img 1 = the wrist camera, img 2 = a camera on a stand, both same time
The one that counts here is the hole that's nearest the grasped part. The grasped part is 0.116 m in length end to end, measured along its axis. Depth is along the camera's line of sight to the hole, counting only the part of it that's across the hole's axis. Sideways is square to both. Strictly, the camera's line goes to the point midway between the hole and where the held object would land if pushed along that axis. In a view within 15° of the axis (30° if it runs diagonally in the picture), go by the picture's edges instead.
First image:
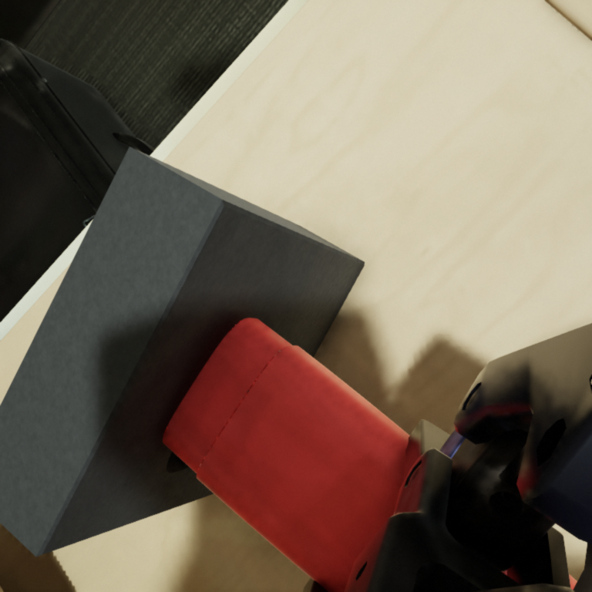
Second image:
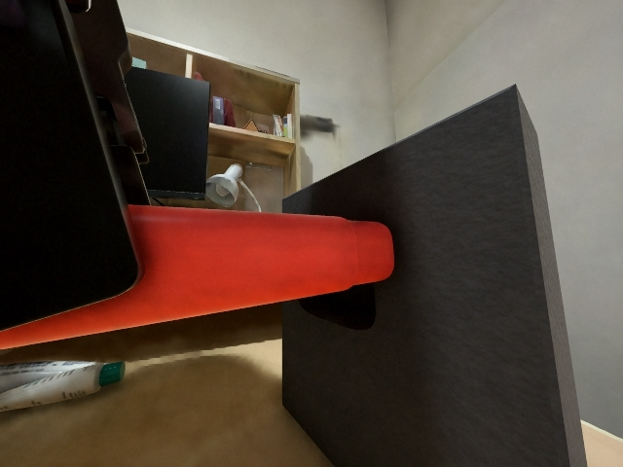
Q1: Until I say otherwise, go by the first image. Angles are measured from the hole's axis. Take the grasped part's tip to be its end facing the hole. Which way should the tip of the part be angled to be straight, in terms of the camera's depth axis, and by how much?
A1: Away from the camera, 4°
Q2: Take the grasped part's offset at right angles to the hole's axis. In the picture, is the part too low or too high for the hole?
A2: It's too high in the picture.
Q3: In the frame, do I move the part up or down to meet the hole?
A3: down
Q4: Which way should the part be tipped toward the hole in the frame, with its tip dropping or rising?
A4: dropping
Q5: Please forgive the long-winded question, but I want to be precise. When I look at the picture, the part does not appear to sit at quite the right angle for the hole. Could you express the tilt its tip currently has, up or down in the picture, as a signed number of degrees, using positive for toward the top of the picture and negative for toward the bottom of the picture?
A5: +4°
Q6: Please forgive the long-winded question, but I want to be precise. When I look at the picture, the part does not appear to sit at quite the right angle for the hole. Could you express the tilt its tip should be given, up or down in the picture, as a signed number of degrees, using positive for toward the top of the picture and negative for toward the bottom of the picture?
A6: -4°
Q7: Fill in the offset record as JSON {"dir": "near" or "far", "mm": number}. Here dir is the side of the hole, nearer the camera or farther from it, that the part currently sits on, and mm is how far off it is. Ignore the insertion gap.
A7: {"dir": "near", "mm": 18.4}
